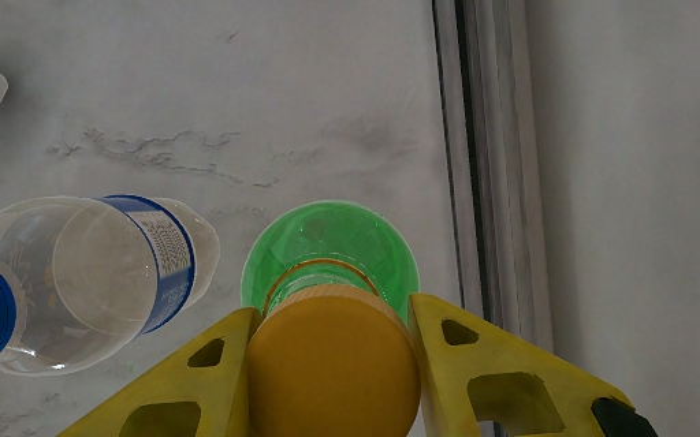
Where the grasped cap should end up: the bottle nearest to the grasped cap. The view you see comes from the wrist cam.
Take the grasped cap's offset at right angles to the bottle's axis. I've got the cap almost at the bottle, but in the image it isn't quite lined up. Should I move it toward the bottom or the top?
top
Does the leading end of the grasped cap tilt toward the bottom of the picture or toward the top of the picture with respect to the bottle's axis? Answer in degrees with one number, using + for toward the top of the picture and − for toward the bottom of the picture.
-1
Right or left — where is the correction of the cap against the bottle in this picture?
Left
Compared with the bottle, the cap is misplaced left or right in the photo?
Right
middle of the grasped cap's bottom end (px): (333, 366)
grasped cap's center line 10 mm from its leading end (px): (330, 383)
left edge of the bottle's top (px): (263, 331)
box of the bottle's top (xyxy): [264, 276, 375, 386]
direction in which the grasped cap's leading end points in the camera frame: [0.02, -0.01, 1.00]
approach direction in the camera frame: [0.01, -0.03, 1.00]
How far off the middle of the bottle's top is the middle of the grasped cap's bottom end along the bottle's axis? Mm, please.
Unclear when looking along the axis: roughly 13 to 26 mm. A side view would help.
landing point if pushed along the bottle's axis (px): (336, 335)
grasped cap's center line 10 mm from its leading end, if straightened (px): (330, 384)
